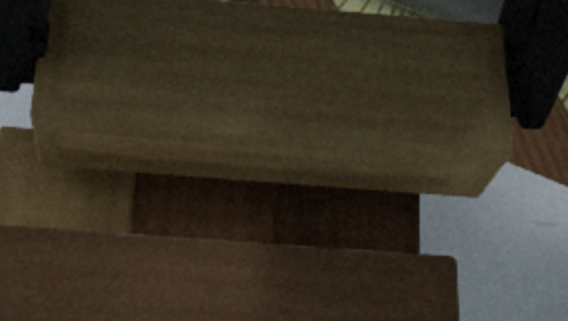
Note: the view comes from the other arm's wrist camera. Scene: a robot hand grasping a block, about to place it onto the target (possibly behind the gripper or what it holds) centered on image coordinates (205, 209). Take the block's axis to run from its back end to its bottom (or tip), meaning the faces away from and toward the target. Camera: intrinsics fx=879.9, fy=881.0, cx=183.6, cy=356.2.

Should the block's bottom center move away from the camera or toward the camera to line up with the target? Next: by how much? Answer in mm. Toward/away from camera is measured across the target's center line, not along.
15 mm toward
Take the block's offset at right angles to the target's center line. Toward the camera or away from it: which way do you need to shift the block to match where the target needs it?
Toward
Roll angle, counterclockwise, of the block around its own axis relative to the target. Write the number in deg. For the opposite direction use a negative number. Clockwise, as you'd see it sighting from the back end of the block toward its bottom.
+0.7
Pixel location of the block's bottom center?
[262, 120]
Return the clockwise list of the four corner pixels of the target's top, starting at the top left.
[137, 137], [280, 148], [276, 284], [124, 272]
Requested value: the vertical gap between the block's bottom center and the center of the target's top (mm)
3
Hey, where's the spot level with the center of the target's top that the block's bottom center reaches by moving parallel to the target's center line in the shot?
[260, 130]
